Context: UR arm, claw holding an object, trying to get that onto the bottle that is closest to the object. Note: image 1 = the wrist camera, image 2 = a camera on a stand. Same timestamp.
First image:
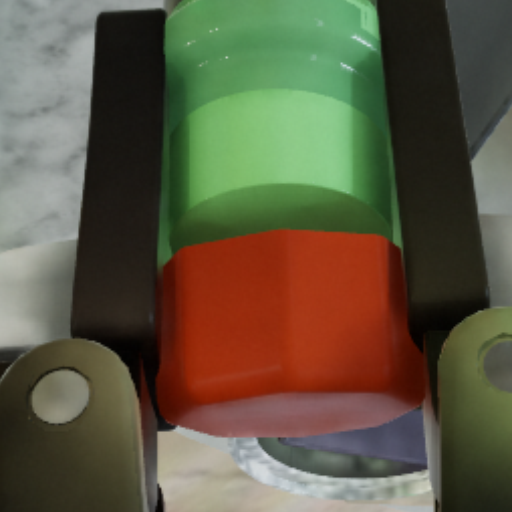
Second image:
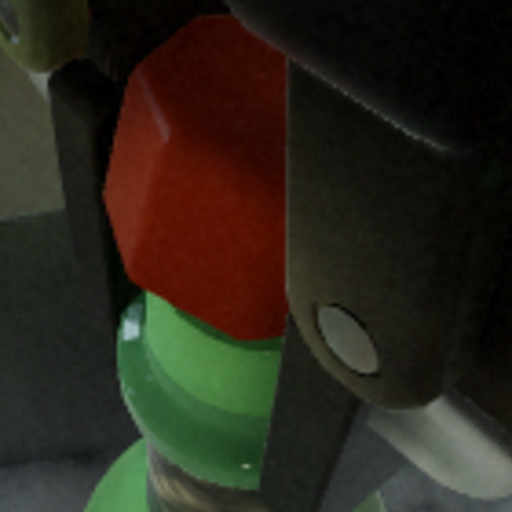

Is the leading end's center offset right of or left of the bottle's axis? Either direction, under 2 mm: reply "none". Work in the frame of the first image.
none

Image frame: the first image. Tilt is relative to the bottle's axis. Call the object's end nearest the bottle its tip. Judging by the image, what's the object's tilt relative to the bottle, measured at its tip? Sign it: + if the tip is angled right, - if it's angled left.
-2°

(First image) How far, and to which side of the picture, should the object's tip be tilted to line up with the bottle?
2° to the right

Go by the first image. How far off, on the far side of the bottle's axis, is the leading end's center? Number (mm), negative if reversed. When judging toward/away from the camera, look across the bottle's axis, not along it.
-2.4

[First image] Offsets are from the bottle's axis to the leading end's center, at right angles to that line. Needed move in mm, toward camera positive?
-2.4 mm

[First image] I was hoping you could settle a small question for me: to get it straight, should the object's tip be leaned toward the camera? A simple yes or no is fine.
No

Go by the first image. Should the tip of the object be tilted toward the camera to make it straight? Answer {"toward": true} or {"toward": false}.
{"toward": false}
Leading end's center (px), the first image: [285, 267]
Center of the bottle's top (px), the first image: [280, 248]
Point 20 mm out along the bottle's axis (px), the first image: [285, 446]
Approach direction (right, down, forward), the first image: [-0.04, -0.72, 0.69]
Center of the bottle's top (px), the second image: [276, 239]
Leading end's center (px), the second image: [252, 225]
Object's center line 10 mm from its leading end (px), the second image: [284, 129]
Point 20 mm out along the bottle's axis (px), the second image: [293, 73]
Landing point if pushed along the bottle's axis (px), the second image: [250, 251]
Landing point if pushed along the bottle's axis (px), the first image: [284, 234]

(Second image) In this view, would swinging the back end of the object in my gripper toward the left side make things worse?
No
